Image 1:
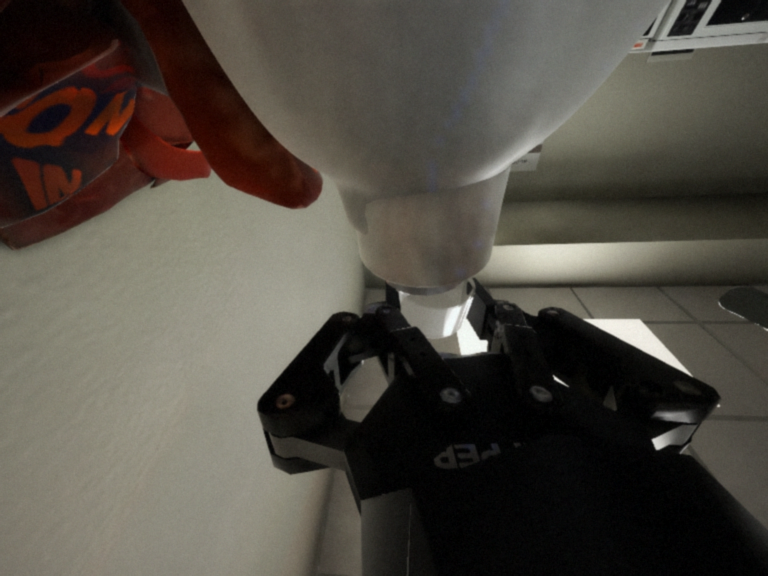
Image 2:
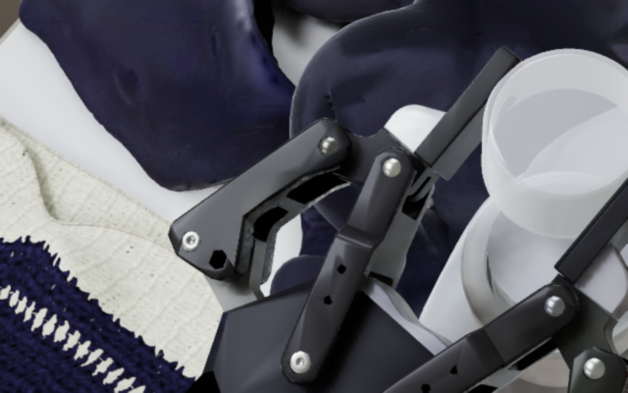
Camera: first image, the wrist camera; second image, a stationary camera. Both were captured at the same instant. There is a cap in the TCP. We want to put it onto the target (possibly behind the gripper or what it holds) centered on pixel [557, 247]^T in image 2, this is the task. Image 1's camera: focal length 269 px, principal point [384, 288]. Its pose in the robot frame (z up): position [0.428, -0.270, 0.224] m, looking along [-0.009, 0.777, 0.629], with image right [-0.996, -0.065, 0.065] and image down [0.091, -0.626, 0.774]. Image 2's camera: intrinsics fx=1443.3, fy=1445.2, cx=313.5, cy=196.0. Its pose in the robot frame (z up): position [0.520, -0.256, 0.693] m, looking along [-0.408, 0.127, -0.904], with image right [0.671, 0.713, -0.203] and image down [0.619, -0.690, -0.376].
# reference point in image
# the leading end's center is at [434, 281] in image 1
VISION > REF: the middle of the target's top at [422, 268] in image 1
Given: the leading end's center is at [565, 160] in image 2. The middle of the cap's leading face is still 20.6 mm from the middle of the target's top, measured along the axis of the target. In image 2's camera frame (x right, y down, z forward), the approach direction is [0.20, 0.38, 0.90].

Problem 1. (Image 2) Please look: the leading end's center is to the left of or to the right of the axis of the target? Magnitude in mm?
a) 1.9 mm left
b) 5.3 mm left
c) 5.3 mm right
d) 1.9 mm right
c
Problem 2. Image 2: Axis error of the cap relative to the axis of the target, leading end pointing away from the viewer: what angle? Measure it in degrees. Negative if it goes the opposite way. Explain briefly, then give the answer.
If it were straight, the cap would be seen about 24° from end-on
It's seen about 23° from end-on
Its rear end leans 24 - 23 = 1° toward the viewer, so its leading end points away from the viewer
=> +1
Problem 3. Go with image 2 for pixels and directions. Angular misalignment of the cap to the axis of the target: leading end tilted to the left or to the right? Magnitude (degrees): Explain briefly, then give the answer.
Leading end at [565, 160]
20 mm back along its center line: [566, 131]
If it were straight, that would be at [561, 130]
The difference has a component of 4.7 px to the right
At about 3.84 px/mm, that's 4.7 / 3.84 = 1.2 mm
Its rear end leans asin(1.2 / 20) = 3° that way, so its leading end points to the left
=> 3° left
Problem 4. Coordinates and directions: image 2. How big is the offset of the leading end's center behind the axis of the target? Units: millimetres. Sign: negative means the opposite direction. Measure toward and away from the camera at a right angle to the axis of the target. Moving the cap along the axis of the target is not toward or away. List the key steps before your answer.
Image 2: leading end at [565, 160], target at [557, 247]
Image 1: leading end at [434, 281], target at [422, 268]
Let g be the gap along the axis, d the offset away from image 2's camera, and s the offset to the right in image 2
s ≈ 5.3 mm
In image 2 it looks 23.5 mm out along the axis: 0.35 g + 0.94 d - 0.02 s = 23.5
In image 1 it looks 7.1 mm out along the axis: 0.82 g - 0.45 d - 0.36 s = 7.1
Solving: g = 20.6 mm, d = 17.5 mm
=> +17.5
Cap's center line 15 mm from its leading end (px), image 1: [431, 300]
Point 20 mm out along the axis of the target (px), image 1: [421, 299]
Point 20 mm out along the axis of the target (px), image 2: [553, 222]
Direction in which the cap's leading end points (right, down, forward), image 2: [0.14, 0.36, 0.92]
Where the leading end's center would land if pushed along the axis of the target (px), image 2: [568, 188]
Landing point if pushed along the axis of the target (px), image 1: [436, 250]
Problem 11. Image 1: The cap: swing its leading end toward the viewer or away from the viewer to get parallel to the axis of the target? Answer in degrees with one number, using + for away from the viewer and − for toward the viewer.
+1
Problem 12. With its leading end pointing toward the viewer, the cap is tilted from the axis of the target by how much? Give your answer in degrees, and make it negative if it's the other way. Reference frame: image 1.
+1
